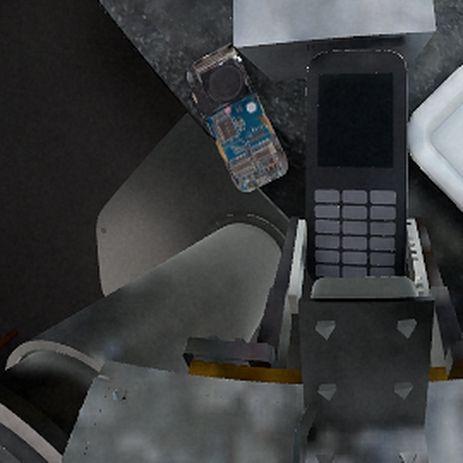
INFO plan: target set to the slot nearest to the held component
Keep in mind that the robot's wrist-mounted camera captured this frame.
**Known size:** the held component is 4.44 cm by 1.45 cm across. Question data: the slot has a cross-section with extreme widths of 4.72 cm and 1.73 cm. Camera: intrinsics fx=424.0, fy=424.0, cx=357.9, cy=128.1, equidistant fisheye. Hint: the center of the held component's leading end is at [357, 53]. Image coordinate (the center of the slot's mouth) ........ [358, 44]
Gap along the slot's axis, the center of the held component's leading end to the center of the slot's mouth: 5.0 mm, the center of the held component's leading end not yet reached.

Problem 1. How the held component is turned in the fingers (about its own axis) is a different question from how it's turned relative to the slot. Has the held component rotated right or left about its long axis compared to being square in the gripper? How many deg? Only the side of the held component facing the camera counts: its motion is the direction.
Left, 9°
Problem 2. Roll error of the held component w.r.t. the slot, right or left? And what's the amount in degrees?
Left, 8°
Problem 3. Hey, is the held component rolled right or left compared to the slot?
Left
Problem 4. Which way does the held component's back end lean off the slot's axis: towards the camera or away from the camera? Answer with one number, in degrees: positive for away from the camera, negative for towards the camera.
0
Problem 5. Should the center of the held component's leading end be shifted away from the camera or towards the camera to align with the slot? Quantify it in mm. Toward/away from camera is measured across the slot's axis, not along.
Unclear from this view: probably between 8.0 mm towards and 5.0 mm away. I'd look again from closer, or from another side.
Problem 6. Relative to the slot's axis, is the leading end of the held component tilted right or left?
Right
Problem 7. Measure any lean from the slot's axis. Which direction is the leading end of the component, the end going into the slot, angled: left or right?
right
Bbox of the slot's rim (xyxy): [304, 35, 411, 52]
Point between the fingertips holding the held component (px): [356, 229]
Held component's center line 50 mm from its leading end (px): [357, 166]
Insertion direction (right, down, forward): [-0.08, -1.00, 0.05]
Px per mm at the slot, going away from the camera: 0.5
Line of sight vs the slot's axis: 76°
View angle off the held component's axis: 77°
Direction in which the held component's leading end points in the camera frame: [0.01, -1.00, 0.05]
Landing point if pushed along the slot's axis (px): [356, 42]
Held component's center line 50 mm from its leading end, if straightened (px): [367, 165]
